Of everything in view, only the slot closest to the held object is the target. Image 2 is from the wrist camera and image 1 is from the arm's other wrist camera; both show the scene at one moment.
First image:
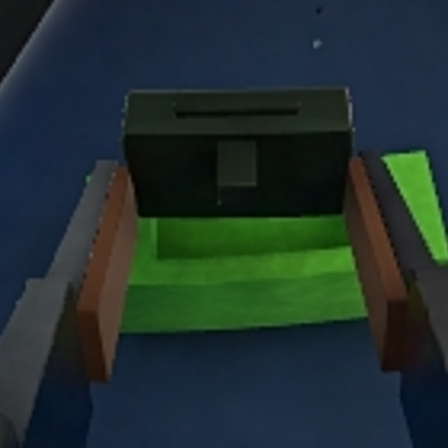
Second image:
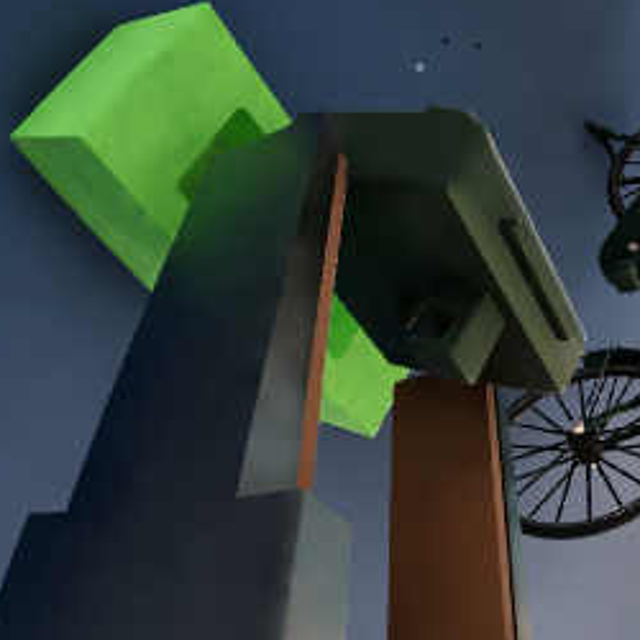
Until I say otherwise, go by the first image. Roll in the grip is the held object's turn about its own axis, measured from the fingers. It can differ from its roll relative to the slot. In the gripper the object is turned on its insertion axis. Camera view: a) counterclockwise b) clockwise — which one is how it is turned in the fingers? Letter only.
b

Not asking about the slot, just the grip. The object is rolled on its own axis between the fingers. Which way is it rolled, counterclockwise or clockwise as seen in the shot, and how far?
Clockwise, 2°

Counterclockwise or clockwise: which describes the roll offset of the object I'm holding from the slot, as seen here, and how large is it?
Clockwise, 3°.

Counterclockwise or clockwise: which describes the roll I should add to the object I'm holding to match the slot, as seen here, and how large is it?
Counterclockwise, 3°.

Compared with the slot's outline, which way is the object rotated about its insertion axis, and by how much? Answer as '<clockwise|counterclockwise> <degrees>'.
clockwise 3

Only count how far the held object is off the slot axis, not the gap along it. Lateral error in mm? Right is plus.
-2.7 mm

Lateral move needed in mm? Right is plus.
2.7 mm

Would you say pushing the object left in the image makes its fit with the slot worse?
Yes

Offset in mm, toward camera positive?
1.5 mm
